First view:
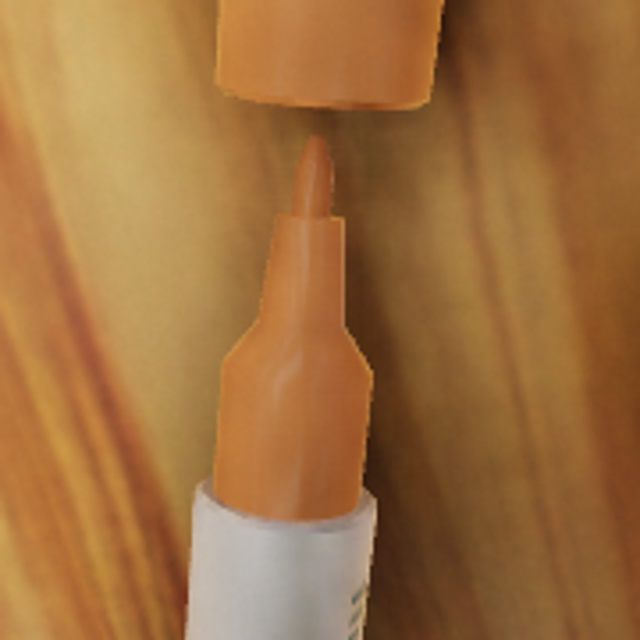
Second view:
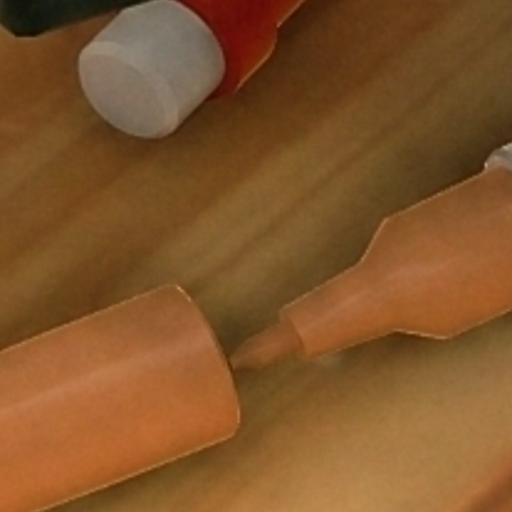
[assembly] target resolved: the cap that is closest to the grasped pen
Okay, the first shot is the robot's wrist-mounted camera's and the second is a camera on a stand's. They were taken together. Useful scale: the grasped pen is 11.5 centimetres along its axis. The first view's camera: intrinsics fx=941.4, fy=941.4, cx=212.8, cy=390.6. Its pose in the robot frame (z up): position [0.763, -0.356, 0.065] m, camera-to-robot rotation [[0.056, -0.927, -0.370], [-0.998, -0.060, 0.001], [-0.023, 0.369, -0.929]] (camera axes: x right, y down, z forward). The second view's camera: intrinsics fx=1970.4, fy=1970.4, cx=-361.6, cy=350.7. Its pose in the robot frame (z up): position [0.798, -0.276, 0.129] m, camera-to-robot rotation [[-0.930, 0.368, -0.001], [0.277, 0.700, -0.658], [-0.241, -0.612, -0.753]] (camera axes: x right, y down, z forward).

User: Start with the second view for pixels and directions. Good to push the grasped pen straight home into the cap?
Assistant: Not yet. Swing the grasped pen's rear end 3 degrees down in the image and 5 degrees farther from the camera, pivoting on its leading end. Then slide it straight in.
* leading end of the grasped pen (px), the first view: (317, 136)
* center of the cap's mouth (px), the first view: (321, 99)
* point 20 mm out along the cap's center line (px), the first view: (292, 406)
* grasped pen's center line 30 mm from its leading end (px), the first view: (279, 569)
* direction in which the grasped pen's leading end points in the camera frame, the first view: [0.06, -0.96, -0.27]
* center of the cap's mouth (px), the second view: (202, 359)
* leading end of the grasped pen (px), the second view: (231, 363)
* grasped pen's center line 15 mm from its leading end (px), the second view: (415, 279)
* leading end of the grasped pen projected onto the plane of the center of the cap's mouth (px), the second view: (202, 375)
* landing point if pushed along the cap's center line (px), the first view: (321, 96)

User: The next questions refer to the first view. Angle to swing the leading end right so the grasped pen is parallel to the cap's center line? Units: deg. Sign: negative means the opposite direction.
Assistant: 0
